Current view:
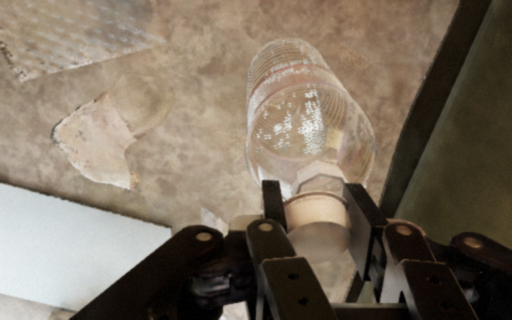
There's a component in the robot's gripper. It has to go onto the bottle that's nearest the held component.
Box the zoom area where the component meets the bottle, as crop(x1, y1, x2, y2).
crop(230, 160, 370, 300)
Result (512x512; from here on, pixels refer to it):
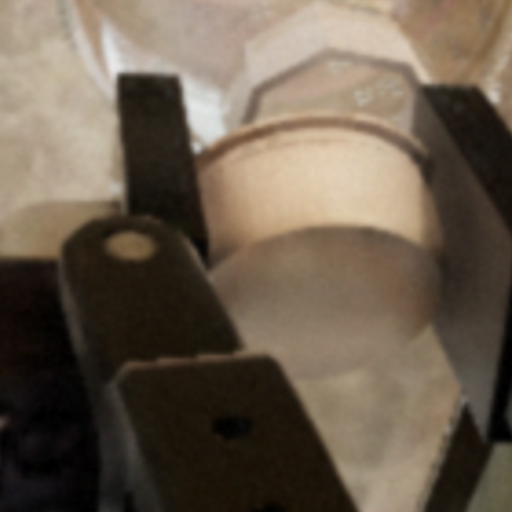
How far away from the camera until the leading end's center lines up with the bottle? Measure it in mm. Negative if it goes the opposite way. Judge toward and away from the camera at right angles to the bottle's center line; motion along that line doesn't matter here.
0
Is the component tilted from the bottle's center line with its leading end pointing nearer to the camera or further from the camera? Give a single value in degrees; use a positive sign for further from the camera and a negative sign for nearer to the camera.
-16
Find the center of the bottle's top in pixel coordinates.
(338, 142)
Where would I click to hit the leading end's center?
(297, 204)
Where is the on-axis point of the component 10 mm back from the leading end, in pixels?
(314, 277)
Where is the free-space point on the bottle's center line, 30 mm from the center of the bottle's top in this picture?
(385, 306)
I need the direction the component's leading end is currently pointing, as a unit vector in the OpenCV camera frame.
[-0.08, -0.67, 0.74]
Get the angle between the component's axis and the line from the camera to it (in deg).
51
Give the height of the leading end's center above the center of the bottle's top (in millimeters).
10
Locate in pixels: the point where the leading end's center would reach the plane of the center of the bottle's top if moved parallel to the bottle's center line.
(286, 155)
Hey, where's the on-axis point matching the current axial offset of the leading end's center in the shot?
(352, 190)
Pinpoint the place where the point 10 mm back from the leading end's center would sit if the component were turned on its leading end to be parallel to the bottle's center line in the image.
(309, 258)
